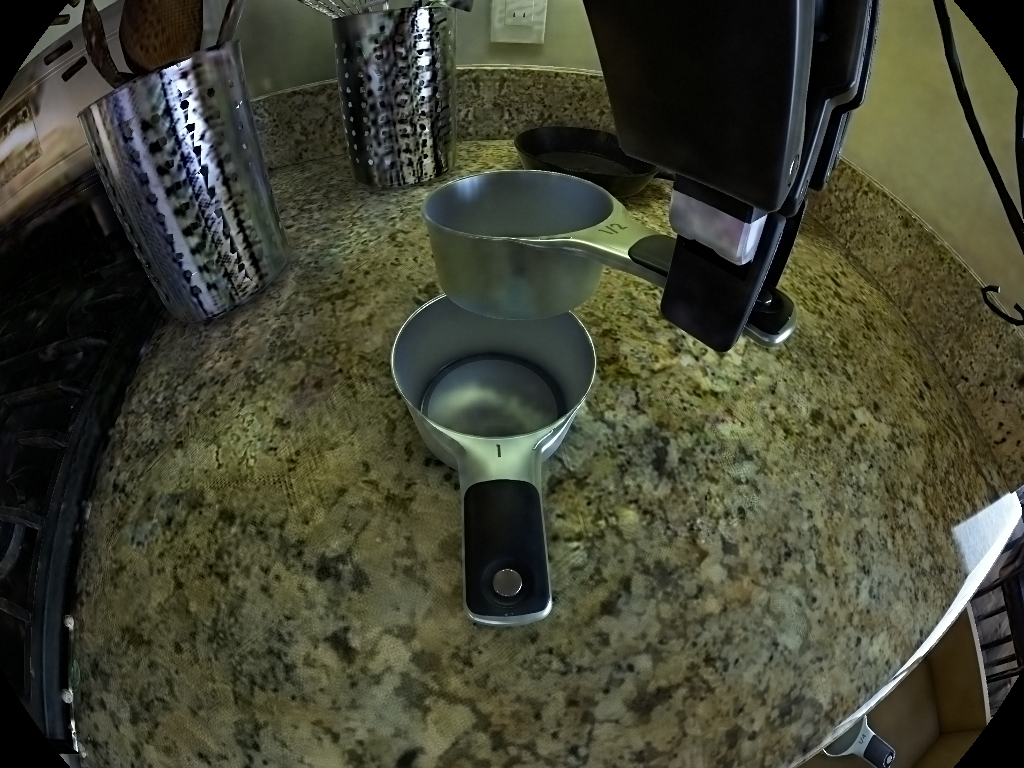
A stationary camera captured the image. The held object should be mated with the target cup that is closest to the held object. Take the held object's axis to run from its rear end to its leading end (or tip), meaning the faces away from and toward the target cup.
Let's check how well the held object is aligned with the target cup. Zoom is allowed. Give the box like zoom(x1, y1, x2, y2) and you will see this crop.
zoom(290, 120, 730, 560)
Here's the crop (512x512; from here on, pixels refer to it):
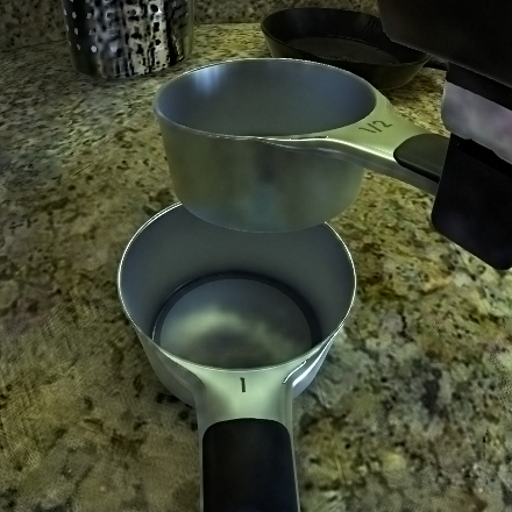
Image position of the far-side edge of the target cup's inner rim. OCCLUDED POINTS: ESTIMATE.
(243, 192)
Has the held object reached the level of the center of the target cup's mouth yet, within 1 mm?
No
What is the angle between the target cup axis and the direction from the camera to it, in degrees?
43°
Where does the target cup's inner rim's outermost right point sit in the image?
(353, 272)
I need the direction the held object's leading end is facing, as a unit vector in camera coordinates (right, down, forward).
[0.02, 0.68, 0.73]
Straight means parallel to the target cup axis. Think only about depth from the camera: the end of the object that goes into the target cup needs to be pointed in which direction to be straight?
Away from the camera
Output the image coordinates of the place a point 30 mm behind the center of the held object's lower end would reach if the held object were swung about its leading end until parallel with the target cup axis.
(272, 104)
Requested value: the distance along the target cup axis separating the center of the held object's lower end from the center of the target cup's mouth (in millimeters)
22.9 mm
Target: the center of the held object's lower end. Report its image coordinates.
(267, 178)
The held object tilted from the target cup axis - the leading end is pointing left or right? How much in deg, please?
Right, 4°
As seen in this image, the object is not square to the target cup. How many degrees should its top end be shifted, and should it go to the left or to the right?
4 degrees, to the right
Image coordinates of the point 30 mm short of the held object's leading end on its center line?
(266, 101)
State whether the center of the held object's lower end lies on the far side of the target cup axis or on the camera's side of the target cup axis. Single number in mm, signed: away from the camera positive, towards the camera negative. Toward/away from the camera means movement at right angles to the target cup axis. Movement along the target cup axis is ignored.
22.1
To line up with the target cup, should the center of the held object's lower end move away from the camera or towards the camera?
Towards
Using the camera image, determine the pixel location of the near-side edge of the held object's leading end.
(265, 235)
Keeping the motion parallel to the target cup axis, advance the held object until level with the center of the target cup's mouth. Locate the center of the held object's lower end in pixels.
(263, 225)
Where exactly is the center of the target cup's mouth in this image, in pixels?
(237, 265)
